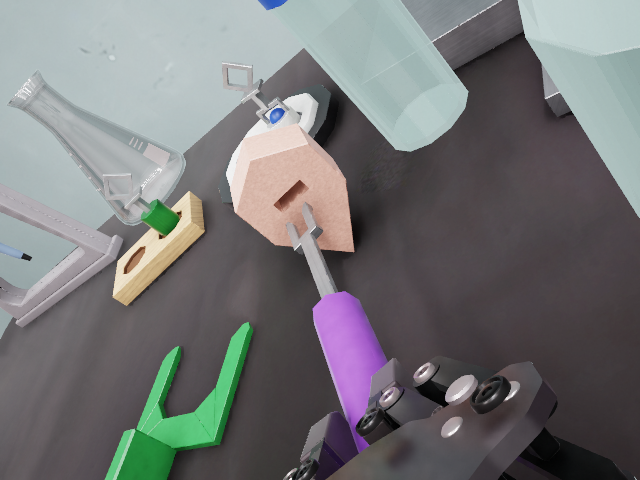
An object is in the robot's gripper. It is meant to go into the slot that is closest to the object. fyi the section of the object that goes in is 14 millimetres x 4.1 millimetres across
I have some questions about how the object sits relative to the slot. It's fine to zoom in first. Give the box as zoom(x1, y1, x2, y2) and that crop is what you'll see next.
zoom(240, 160, 380, 300)
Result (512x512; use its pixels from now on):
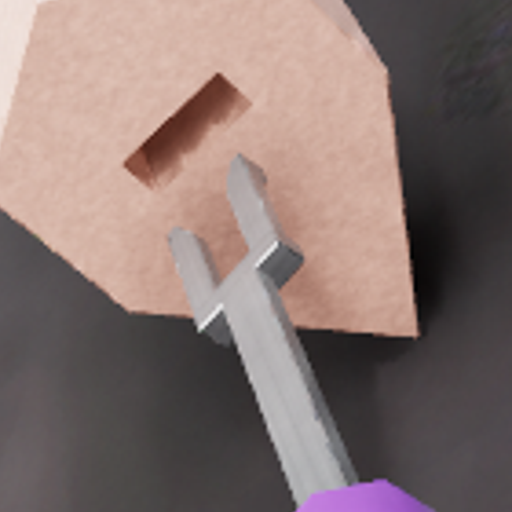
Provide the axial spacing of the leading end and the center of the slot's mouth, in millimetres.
2.9 mm
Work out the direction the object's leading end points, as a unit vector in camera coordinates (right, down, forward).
[-0.22, -0.51, 0.83]
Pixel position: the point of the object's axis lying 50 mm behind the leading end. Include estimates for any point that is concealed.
(308, 436)
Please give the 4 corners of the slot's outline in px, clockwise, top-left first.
(120, 164), (218, 71), (254, 104), (157, 195)
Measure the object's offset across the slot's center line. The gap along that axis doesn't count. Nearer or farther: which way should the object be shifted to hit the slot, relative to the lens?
Nearer
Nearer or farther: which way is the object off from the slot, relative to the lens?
Farther
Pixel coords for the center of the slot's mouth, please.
(187, 134)
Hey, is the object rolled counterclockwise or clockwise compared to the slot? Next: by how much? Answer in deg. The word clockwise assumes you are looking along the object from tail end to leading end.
Counterclockwise, 6.5 degrees
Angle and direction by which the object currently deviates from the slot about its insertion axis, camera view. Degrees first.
6.5° counterclockwise
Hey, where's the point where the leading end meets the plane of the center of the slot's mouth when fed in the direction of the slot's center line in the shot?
(209, 191)
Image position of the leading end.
(214, 202)
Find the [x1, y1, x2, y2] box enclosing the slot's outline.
[120, 71, 254, 195]
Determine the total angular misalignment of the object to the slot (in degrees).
0.5 degrees
